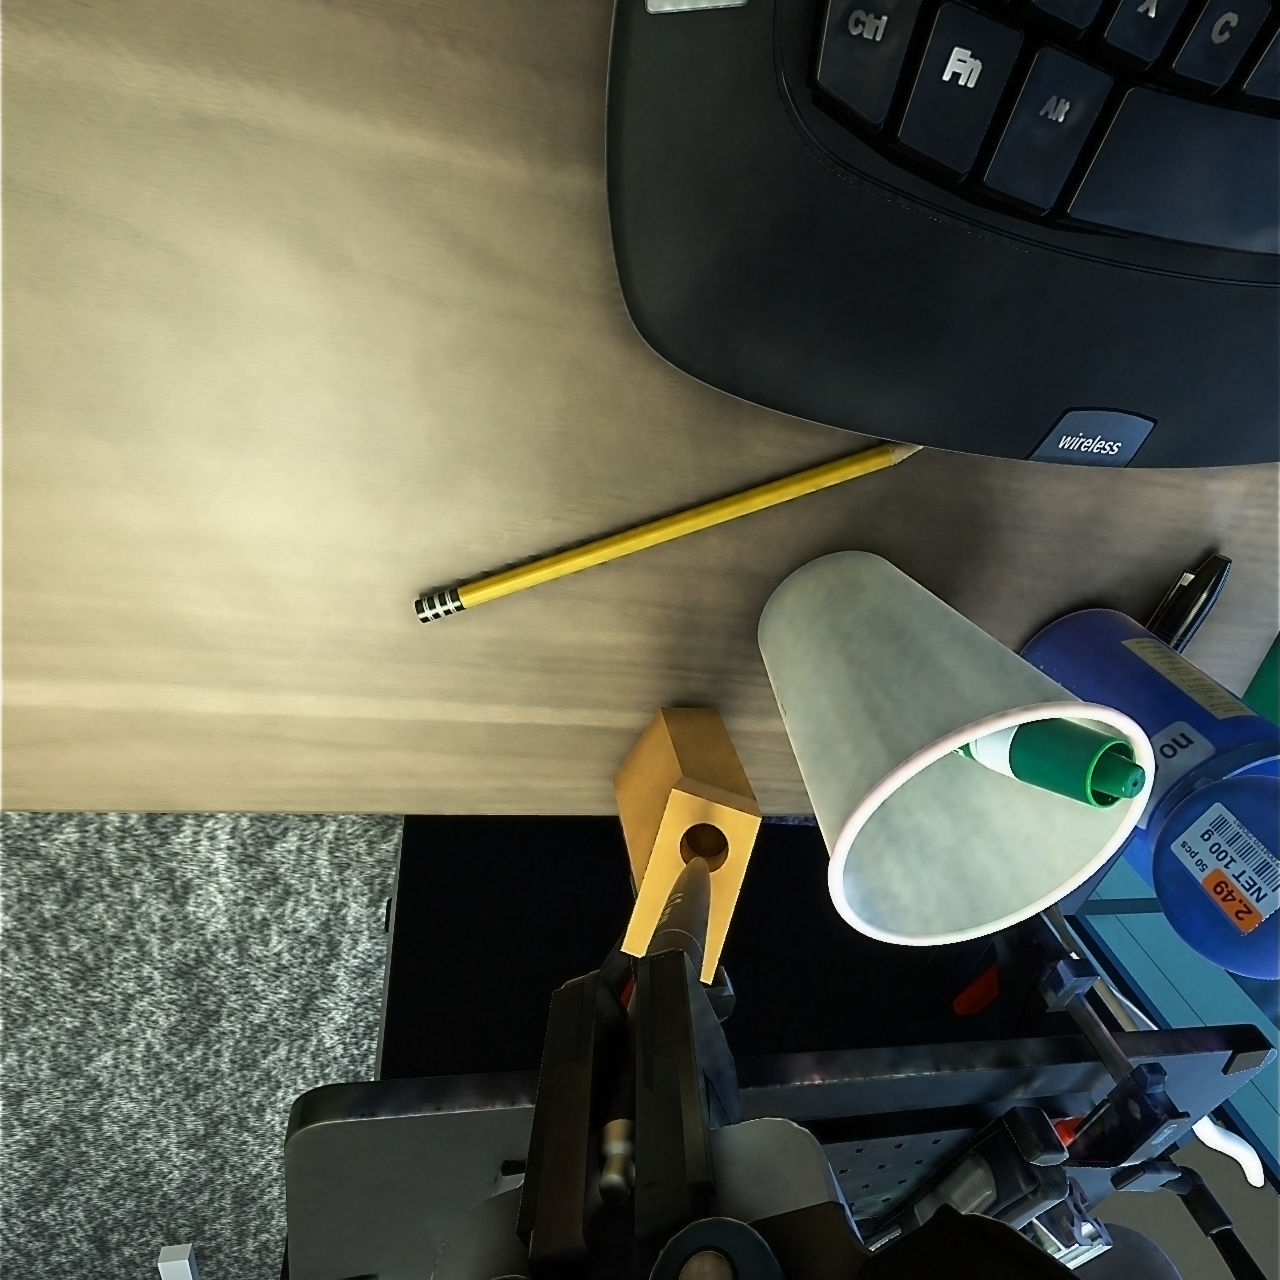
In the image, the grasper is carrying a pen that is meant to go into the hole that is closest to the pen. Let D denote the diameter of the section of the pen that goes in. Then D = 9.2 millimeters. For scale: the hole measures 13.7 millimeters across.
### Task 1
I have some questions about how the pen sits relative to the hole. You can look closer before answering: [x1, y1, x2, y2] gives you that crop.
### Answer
[660, 780, 830, 950]
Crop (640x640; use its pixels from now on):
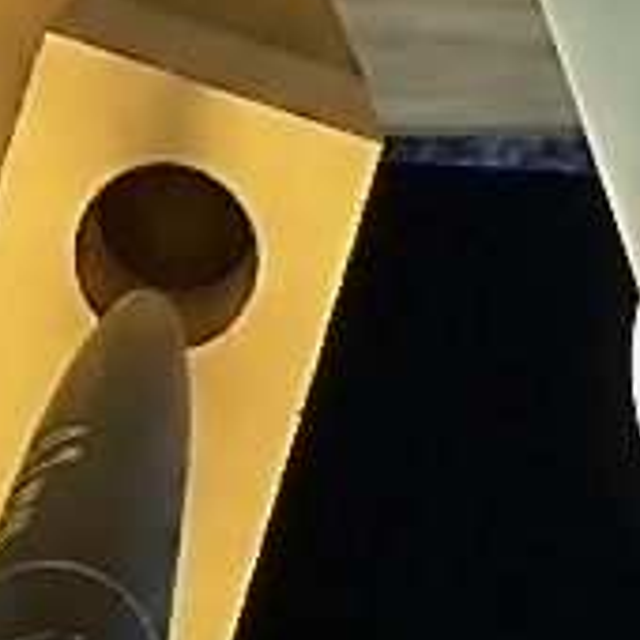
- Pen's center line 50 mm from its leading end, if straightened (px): (104, 487)
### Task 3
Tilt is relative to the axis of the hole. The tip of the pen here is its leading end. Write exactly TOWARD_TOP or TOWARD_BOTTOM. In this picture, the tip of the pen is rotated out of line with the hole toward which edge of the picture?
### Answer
TOWARD_TOP
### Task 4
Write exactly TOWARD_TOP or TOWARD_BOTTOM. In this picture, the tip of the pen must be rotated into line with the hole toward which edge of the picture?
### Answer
TOWARD_BOTTOM
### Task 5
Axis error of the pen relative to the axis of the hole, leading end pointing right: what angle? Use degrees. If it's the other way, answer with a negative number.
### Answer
1.0
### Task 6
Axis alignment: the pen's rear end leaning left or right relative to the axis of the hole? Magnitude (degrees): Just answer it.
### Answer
Left, 1.0°
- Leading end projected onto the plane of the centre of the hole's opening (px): (145, 321)
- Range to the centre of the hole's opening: 22.1 cm
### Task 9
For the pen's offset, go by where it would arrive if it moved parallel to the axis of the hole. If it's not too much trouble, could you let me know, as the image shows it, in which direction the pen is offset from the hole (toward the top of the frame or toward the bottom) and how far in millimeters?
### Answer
Toward the bottom of the frame, 5 mm
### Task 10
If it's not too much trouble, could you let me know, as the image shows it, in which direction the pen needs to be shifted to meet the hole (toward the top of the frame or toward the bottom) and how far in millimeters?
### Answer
Toward the top of the frame, 5 mm
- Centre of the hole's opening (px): (165, 256)
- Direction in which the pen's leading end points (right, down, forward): [0.14, 0.05, 0.99]
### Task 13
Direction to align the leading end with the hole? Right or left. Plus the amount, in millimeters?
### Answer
Right, 2 mm
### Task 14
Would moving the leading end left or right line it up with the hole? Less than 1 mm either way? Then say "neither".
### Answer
Right
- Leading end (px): (145, 324)
